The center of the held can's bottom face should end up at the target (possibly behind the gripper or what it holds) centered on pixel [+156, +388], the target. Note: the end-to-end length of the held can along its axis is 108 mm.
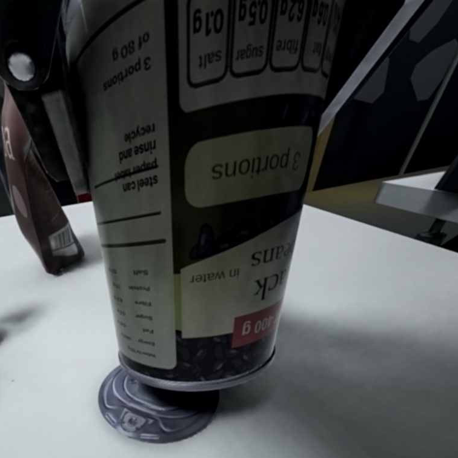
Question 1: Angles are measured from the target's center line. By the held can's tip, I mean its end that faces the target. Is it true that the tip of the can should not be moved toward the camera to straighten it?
Yes

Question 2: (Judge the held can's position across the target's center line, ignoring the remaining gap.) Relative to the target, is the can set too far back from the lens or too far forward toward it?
Too far back from the lens, 7.7 mm.

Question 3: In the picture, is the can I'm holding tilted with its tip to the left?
No

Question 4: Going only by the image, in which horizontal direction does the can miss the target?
Rightward
